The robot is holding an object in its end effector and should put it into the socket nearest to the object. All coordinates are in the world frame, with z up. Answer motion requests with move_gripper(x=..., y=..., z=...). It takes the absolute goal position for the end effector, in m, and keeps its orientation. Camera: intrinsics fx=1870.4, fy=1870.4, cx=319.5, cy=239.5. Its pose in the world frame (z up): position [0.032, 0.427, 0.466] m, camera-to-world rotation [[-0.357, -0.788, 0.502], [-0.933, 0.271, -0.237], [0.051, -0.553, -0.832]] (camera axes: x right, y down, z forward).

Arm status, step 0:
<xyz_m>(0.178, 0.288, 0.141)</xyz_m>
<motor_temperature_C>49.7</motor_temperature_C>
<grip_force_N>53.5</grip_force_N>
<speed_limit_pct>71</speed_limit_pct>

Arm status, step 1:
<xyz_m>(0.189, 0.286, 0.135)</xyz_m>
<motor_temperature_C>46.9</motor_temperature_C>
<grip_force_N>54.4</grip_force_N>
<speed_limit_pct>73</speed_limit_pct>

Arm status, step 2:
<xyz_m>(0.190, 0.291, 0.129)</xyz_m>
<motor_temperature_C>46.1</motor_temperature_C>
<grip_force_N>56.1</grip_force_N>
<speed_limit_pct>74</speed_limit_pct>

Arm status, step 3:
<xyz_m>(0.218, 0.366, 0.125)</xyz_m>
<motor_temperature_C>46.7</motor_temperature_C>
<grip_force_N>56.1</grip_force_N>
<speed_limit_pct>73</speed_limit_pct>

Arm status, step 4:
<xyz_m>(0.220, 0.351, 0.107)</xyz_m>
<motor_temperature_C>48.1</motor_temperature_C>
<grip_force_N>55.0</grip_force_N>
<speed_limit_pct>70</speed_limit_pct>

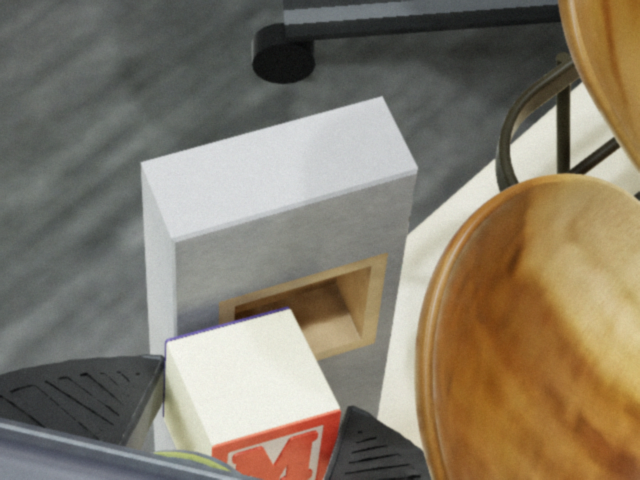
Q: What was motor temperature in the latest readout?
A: 48.1 C
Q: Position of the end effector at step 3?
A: (0.218, 0.366, 0.125)
